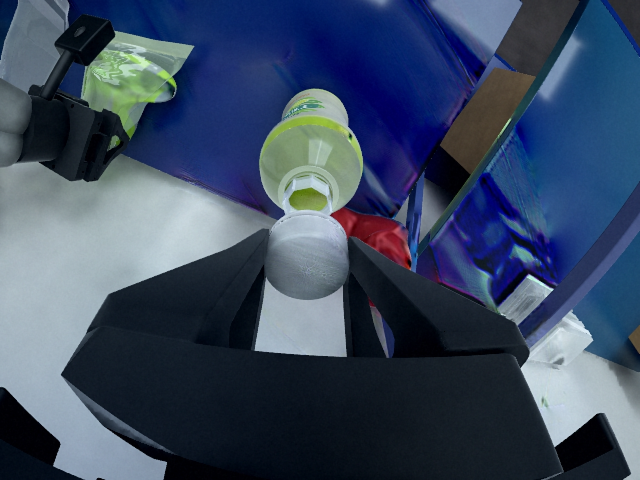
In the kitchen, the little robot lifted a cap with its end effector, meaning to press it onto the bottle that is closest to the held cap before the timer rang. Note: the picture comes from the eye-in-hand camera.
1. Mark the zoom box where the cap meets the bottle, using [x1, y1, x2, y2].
[240, 160, 400, 320]
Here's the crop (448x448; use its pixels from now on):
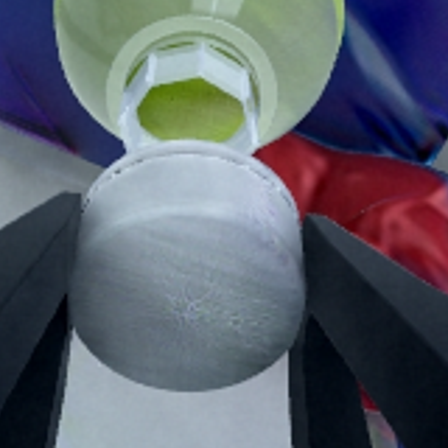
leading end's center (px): [189, 236]
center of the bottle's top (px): [189, 133]
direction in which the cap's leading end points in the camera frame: [0.00, -0.56, 0.83]
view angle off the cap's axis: 35 degrees
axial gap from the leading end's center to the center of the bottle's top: 34.3 mm
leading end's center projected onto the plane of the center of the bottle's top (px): [193, 123]
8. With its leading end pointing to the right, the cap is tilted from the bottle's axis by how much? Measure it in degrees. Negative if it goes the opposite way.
0
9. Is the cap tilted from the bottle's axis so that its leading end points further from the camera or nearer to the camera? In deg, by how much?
nearer, 1 degree
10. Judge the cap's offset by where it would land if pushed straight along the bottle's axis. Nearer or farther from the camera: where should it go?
farther
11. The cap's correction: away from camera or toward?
Away from the camera.
